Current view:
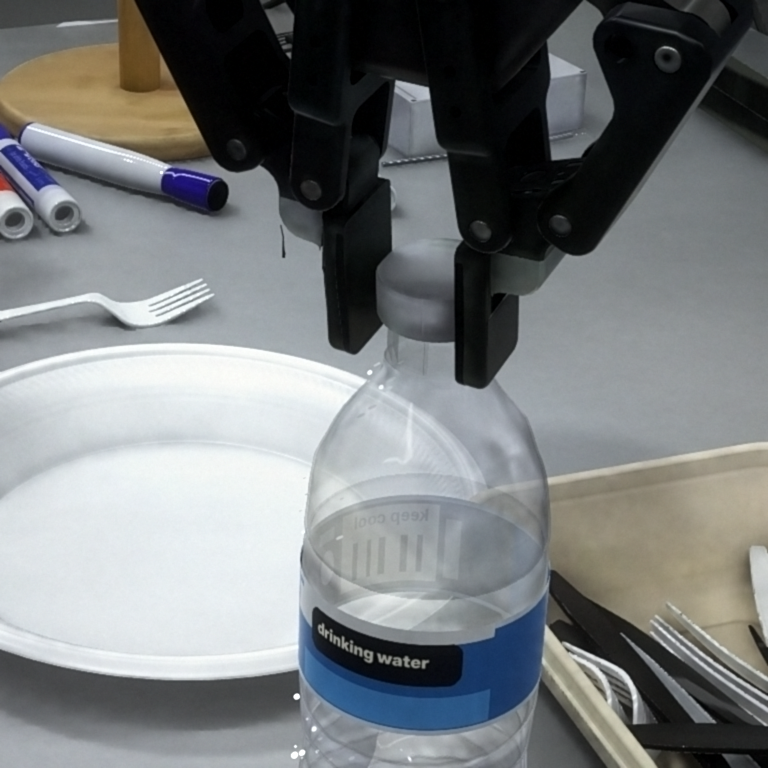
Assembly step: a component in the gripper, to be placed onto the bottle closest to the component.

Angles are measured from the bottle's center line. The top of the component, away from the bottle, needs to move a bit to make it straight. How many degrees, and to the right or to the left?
3° to the right
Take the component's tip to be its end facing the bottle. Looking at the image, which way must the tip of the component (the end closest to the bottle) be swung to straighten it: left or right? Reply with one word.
left
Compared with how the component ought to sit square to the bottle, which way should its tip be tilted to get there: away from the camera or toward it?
Toward it
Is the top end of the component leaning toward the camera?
Yes
